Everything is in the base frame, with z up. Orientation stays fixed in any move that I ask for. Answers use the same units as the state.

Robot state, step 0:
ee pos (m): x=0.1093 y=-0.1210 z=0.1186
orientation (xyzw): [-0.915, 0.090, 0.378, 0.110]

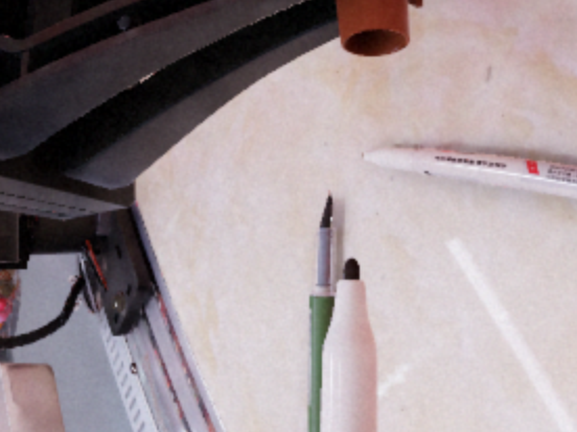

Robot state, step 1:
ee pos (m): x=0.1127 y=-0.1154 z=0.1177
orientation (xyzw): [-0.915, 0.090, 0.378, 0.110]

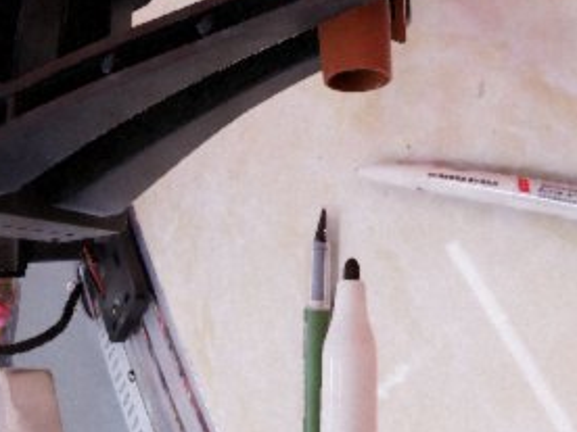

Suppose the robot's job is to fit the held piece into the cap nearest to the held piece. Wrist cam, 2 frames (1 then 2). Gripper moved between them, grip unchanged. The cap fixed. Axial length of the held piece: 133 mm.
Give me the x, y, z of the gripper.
x=0.1127 y=-0.1154 z=0.1177

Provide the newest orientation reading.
[-0.915, 0.090, 0.378, 0.110]

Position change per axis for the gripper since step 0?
x=0.0034 y=0.0056 z=-0.0009
